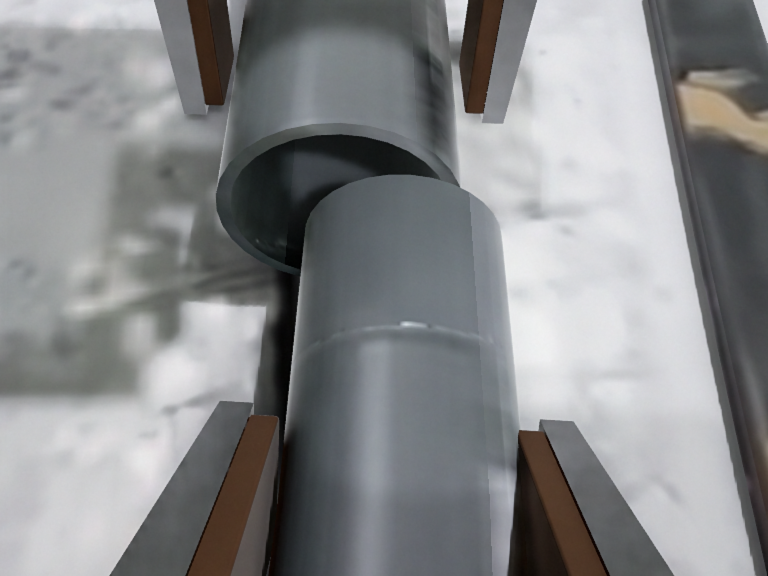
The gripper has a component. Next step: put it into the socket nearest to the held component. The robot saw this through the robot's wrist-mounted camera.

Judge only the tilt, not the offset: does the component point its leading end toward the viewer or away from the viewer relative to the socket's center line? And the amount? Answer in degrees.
Away, 2°
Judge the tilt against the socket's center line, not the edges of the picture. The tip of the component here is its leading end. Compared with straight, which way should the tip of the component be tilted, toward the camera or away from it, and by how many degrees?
Toward the camera, 2°
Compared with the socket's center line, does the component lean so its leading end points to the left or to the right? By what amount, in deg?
Right, 3°
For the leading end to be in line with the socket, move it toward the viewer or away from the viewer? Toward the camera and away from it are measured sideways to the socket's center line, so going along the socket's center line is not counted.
Toward
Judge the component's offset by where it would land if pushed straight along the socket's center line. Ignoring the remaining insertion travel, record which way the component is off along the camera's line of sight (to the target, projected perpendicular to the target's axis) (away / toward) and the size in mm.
Away, 3.6 mm
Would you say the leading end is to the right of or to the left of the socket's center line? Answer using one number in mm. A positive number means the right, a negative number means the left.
8.5
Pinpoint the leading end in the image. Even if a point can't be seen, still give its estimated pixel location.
(403, 243)
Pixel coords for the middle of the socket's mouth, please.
(340, 210)
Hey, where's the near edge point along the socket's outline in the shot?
(335, 131)
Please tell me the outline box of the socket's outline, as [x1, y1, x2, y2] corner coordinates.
[232, 132, 449, 271]
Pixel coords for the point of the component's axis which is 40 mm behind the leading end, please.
(391, 539)
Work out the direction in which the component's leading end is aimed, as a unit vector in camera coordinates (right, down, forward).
[0.05, -0.82, 0.58]
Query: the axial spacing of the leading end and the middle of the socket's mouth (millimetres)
2.7 mm
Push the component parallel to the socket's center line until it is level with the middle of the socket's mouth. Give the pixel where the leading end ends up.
(402, 227)
